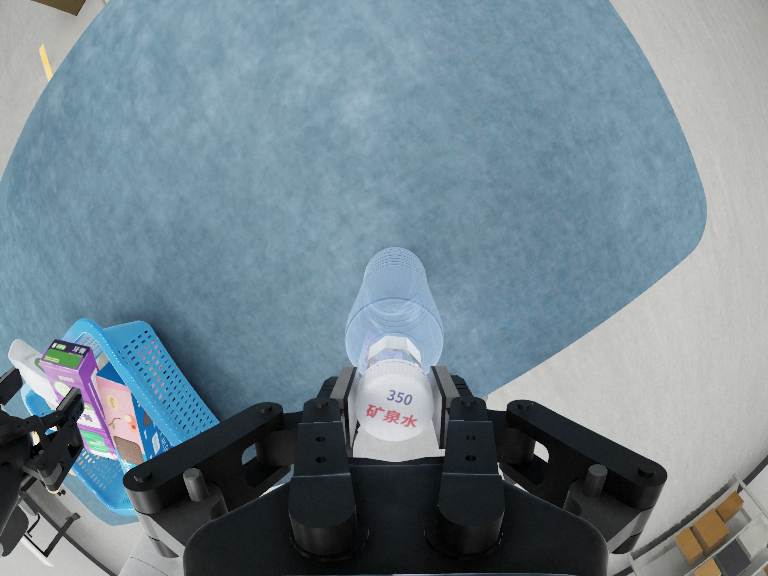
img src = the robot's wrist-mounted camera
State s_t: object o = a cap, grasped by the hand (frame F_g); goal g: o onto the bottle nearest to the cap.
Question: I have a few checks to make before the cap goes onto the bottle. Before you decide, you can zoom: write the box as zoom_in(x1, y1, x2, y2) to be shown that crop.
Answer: zoom_in(340, 330, 450, 440)
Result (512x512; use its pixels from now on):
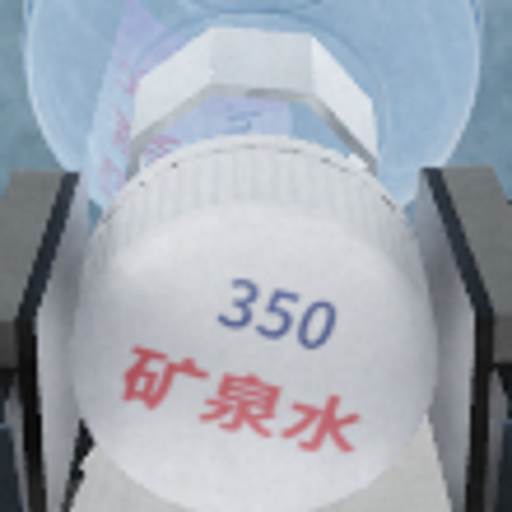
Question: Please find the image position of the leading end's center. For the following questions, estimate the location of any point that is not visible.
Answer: [253, 289]
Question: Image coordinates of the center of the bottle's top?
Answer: [250, 195]
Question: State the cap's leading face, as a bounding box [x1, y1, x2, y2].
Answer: [82, 132, 422, 432]
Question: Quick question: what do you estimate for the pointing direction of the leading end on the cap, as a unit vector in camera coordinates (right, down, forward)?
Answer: [0.02, -0.17, 0.99]
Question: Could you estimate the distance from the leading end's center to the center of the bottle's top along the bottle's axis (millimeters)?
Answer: 13.8
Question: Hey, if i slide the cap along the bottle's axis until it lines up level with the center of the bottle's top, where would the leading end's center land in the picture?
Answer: [254, 214]
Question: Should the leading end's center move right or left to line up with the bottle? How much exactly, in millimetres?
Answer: 0.5 mm left
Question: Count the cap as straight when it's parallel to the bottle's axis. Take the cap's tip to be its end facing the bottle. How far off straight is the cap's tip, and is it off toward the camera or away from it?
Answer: 8°, away from the camera
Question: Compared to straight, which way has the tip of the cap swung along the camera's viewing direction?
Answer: Away from the camera
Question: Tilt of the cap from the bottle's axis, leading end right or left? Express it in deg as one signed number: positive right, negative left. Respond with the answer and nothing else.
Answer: -1
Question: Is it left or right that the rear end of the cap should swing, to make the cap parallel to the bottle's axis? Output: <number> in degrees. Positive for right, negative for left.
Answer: -1
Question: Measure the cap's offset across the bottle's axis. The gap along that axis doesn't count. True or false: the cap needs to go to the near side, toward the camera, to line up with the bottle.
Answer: True
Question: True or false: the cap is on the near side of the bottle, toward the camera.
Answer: False
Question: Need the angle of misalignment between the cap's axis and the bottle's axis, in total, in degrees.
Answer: 8
